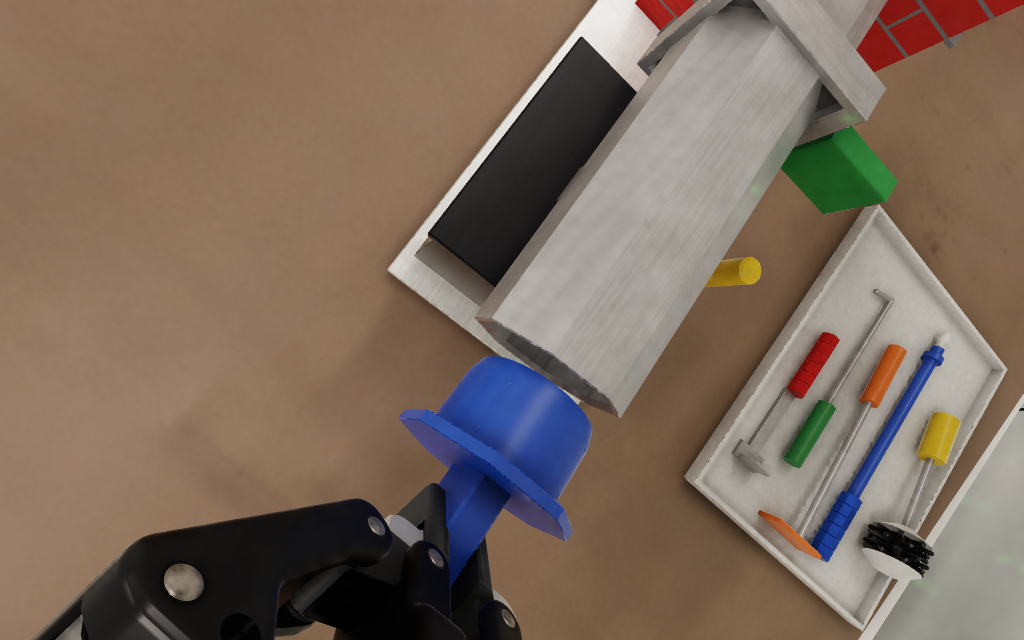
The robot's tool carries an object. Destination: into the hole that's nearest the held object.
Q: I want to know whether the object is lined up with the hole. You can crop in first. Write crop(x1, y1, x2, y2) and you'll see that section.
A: crop(430, 250, 710, 530)
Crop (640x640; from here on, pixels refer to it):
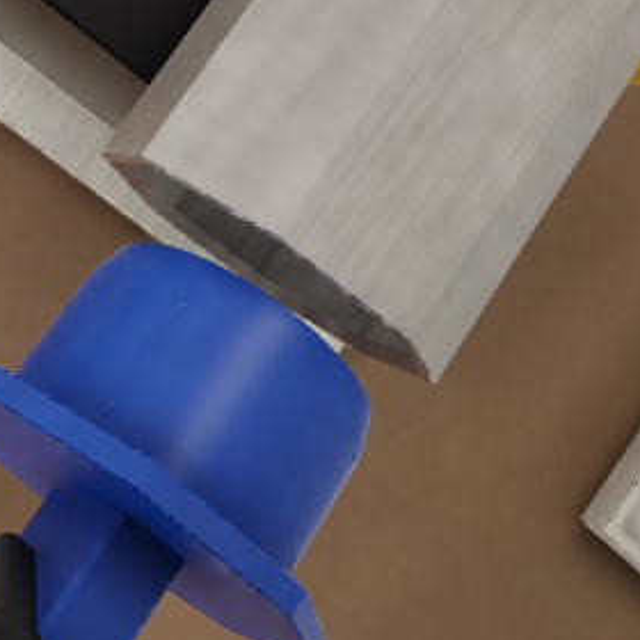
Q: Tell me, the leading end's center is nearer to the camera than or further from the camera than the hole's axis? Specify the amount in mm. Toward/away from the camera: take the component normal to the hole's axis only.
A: Hard to tell from this view: somewhere between 9 mm nearer and 3 mm further. I'd look again from closer, or from another side.
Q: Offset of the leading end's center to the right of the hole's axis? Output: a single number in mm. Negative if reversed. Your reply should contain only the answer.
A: 3
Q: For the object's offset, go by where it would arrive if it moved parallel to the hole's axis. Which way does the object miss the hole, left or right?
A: right
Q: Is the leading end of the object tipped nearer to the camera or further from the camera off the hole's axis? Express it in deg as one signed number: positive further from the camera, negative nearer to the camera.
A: 14
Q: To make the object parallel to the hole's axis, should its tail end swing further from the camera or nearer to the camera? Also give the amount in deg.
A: Further, 14 degrees
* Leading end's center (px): [240, 337]
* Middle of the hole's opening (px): [263, 266]
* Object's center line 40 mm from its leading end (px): [85, 565]
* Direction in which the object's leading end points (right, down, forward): [0.56, -0.73, 0.40]
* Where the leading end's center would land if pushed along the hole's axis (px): [280, 278]
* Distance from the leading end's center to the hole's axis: 3 mm
